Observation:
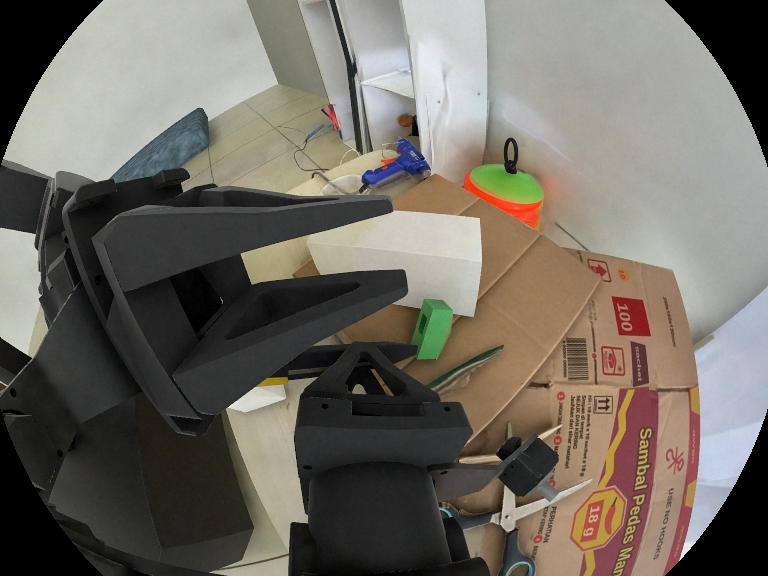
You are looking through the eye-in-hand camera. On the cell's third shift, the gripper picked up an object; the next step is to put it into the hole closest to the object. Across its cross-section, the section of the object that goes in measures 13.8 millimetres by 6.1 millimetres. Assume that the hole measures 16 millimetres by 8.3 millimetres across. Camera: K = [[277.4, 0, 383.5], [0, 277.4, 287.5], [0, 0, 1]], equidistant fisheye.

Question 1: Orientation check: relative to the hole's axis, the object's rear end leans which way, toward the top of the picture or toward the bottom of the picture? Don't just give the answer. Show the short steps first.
Leading end at (417, 349)
50 mm back along its center line: (356, 357)
If it were straight, that would be at (354, 349)
The difference has a component of 7.8 px toward the bottom of the picture
At about 1.38 px/mm, that's 7.8 / 1.38 = 5.7 mm
Its rear end leans asin(5.7 / 50) = 7° that way, so its leading end points toward the top of the picture
So: down

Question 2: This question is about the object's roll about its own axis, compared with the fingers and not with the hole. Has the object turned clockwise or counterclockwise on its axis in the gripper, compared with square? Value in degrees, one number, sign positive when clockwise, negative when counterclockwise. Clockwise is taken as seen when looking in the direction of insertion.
-8

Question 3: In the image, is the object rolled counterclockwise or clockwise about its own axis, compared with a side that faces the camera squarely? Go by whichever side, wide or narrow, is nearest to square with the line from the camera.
clockwise

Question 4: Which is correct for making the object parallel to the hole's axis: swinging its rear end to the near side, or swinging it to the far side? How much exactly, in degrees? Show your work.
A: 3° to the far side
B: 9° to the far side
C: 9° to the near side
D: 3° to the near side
If it were straight, the object would be seen about 63° from end-on
It's seen about 60° from end-on
Its rear end leans 63 - 60 = 3° to the near side, so its leading end points to the far side
So: A
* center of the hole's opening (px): (422, 324)
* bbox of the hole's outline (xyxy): [417, 313, 427, 335]
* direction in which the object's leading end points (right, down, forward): [0.91, -0.02, 0.40]

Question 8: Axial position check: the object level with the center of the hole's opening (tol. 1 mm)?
no
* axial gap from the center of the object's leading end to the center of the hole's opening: 4.7 mm
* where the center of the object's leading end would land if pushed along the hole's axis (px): (422, 349)
